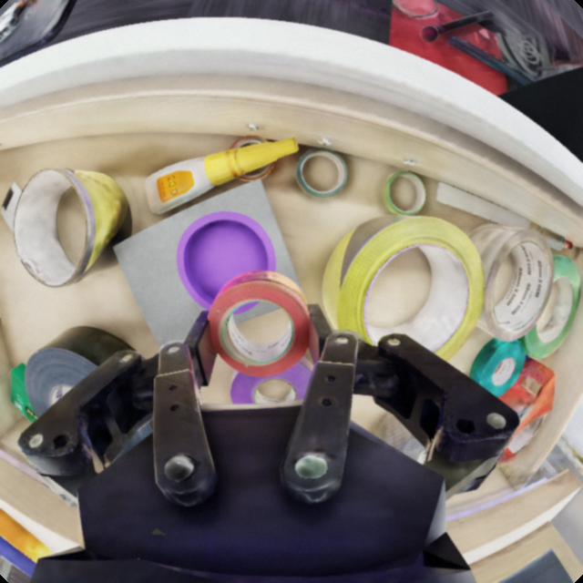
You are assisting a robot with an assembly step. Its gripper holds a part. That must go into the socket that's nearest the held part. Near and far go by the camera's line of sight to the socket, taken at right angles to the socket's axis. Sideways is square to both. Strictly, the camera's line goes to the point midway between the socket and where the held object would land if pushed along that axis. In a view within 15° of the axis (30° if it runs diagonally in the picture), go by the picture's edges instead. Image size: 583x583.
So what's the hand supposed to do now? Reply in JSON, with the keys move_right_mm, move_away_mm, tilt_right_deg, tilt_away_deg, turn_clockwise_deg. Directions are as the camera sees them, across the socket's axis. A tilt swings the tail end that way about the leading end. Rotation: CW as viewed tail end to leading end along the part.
{"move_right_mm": -31.0, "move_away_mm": -10.4, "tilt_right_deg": -3, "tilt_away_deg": -3, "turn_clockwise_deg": 0}
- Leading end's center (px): [261, 317]
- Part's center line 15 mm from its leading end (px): [260, 331]
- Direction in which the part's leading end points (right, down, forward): [-0.08, -0.34, 0.94]
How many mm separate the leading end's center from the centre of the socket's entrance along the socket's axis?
Unclear from nearly end-on: probably 30 to 48 mm. A side view would help.
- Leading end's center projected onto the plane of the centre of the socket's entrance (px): [263, 298]
